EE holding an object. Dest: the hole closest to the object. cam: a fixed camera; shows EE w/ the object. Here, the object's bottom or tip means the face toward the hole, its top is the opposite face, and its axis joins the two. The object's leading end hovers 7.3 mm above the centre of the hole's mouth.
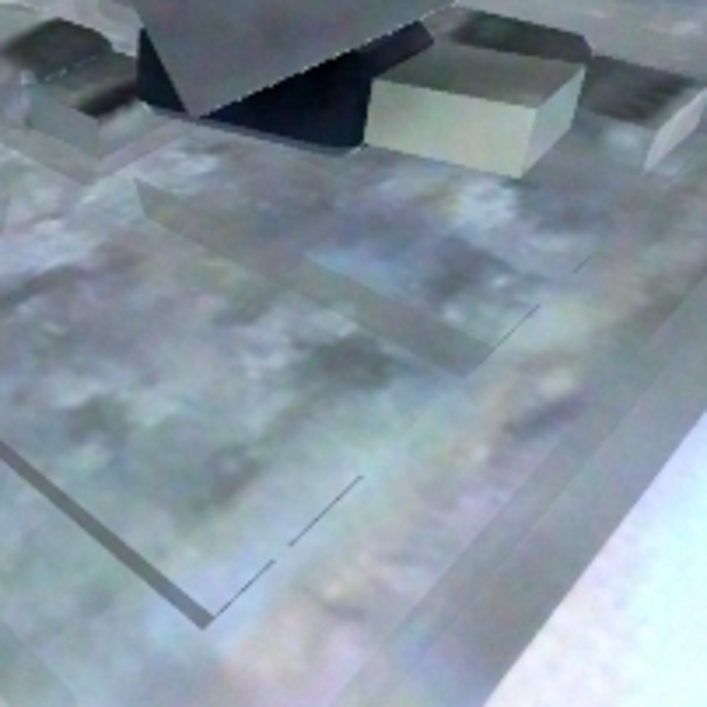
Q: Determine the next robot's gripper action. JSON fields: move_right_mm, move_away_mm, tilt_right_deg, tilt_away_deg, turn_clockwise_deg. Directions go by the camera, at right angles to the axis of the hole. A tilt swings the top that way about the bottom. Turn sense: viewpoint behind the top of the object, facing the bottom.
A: {"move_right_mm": 1.8, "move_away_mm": 2.6, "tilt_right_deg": -2, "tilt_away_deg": -10, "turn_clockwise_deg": 9}
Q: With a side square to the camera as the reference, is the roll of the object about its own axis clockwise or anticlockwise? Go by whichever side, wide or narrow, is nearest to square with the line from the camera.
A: Clockwise
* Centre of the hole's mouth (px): [352, 191]
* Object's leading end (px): [336, 125]
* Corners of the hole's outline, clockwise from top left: [117, 168], [260, 89], [627, 218], [493, 346]
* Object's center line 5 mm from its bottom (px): [345, 59]
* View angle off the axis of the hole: 58°
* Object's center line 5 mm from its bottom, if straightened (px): [342, 63]
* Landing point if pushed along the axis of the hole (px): [327, 207]
